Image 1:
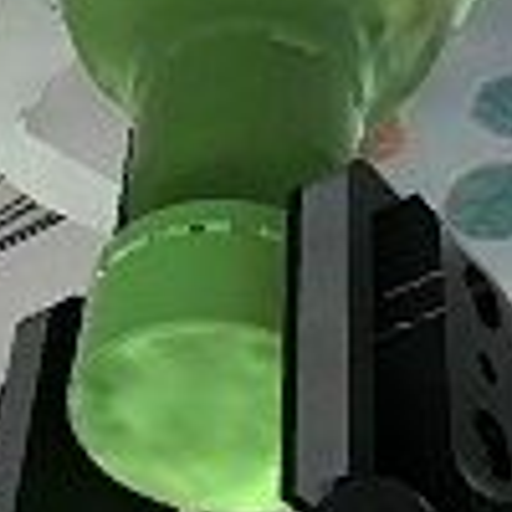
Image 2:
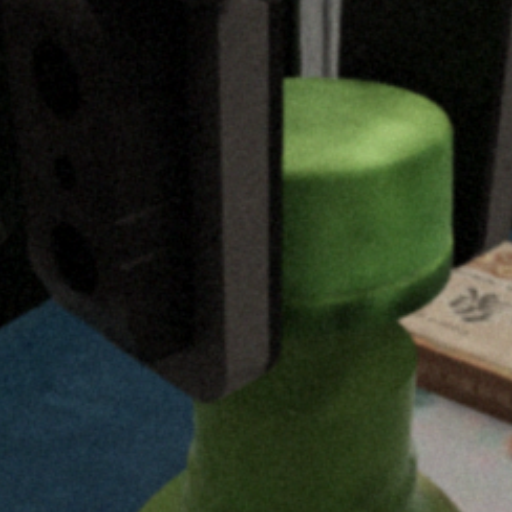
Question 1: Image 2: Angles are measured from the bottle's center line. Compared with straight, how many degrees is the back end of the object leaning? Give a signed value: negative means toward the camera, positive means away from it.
+2.6°

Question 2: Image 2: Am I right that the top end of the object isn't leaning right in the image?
Yes

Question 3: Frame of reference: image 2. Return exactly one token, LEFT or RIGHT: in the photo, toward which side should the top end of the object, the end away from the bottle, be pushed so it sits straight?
RIGHT

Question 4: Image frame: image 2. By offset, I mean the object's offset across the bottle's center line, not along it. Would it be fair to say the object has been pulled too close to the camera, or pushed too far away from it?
pulled
